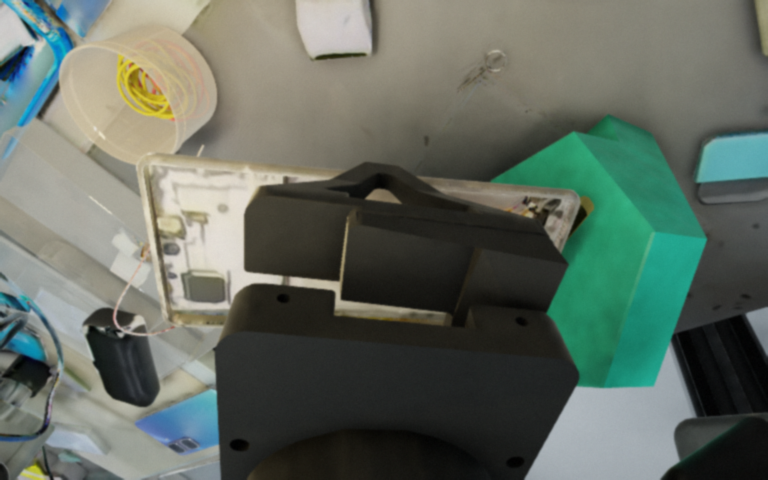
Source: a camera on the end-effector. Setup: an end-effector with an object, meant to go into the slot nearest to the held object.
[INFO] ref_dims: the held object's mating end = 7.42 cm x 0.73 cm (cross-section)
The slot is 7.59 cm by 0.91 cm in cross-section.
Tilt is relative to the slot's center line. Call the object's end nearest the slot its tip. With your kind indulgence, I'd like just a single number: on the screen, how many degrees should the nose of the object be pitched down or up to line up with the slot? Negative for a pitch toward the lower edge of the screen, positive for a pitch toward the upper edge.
-1.9°

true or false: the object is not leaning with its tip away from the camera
true

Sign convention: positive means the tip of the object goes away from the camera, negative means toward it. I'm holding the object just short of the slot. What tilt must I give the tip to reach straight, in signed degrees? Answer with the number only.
12.9

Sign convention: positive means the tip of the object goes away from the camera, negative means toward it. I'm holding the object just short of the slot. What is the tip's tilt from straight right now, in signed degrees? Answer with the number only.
-12.9

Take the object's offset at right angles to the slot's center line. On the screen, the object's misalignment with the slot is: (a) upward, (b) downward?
(b) downward

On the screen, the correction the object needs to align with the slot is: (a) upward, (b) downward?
(a) upward

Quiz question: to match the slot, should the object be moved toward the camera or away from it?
Away from it

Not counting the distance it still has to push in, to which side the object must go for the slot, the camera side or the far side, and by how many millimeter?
To the far side, 21.3 mm.

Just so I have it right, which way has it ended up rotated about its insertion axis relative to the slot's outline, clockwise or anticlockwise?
Anticlockwise

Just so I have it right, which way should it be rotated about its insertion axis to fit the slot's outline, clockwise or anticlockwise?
Clockwise

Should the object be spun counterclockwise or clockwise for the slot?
Clockwise
